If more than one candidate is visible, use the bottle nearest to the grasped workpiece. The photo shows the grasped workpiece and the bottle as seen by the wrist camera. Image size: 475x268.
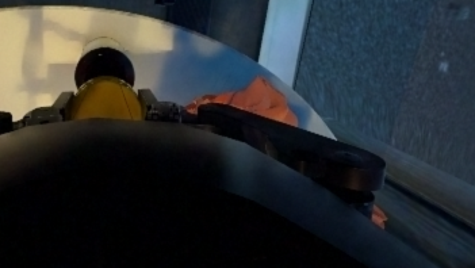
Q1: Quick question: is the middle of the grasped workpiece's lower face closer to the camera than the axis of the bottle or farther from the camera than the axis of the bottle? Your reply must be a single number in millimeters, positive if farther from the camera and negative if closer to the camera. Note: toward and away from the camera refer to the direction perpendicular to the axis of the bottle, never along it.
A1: 2.7
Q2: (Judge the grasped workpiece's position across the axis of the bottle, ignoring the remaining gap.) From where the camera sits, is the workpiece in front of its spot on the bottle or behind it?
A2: behind
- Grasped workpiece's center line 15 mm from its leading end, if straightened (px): (106, 118)
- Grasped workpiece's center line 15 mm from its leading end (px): (106, 116)
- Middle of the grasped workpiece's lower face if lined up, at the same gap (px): (106, 104)
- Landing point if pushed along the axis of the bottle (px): (104, 90)
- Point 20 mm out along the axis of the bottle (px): (106, 96)
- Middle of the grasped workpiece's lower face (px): (105, 108)
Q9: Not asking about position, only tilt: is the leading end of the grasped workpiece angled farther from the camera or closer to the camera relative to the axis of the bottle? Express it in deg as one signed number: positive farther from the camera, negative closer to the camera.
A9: 5
